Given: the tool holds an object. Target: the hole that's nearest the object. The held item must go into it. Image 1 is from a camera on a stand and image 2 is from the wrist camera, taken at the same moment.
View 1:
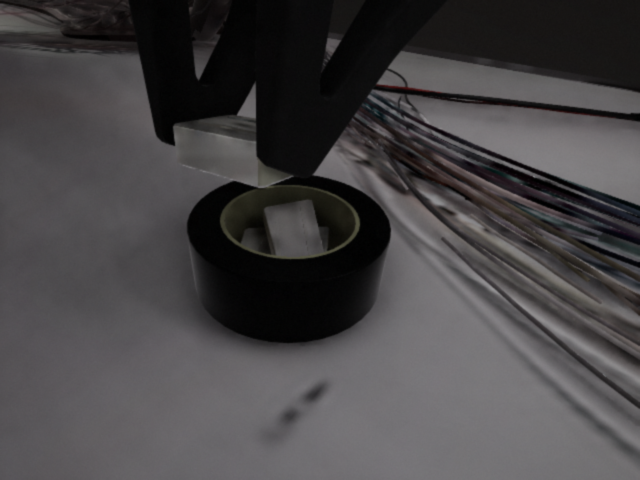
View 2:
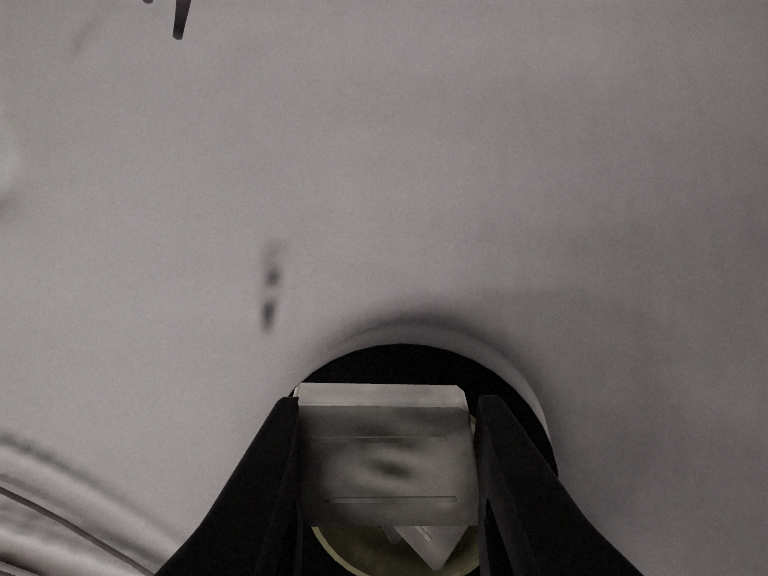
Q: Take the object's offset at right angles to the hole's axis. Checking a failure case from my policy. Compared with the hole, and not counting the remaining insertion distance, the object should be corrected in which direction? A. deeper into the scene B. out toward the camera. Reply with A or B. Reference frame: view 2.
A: A

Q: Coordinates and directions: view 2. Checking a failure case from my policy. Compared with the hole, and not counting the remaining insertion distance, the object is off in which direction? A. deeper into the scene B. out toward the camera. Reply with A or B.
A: B

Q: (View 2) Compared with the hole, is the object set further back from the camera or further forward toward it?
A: Further forward

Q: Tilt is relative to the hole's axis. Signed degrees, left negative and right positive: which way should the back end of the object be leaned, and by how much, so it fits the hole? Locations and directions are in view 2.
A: -8°

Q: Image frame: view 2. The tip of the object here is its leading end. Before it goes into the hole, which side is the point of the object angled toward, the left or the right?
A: It's angled toward the left.

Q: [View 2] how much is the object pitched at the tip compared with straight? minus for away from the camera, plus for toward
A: +6°

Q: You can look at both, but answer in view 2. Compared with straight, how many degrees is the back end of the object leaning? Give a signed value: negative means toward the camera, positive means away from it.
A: +6°

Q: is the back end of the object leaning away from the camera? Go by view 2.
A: yes

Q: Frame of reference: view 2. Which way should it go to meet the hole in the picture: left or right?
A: Right

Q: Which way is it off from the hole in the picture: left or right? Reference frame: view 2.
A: Left

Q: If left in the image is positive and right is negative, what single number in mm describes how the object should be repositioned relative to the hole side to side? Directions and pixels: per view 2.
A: -5 mm
